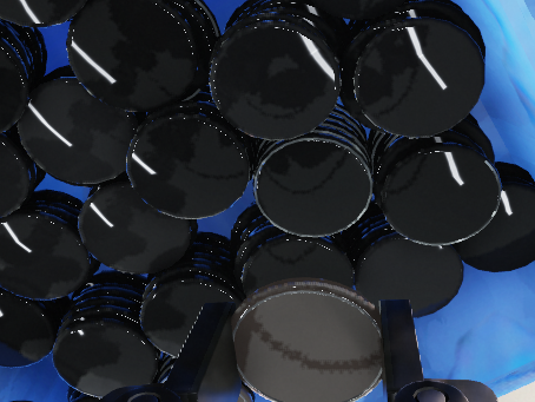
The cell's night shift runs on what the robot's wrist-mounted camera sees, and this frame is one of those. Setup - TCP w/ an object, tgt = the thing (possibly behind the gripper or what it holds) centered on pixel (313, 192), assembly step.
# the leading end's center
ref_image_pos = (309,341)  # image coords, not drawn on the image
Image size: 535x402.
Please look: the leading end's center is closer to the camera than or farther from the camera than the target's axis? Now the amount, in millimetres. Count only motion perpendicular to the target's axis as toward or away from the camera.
Closer, 1.3 mm
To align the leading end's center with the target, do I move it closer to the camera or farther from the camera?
Farther
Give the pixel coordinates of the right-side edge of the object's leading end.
(391,344)
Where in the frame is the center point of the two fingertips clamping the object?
(309,340)
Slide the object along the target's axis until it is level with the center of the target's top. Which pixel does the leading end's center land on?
(307,188)
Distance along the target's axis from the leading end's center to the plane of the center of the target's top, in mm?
61.5 mm
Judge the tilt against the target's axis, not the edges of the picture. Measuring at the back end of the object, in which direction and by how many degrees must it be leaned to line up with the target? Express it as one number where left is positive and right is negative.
-4°
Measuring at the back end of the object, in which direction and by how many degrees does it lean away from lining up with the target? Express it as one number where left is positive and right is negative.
+4°
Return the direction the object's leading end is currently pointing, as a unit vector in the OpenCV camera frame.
[0.07, -0.44, 0.89]
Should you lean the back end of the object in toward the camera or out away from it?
away
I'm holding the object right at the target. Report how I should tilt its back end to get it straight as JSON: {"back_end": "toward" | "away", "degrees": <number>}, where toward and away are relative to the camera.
{"back_end": "away", "degrees": 2}
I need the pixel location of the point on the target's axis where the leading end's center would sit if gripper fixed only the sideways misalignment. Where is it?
(317,345)
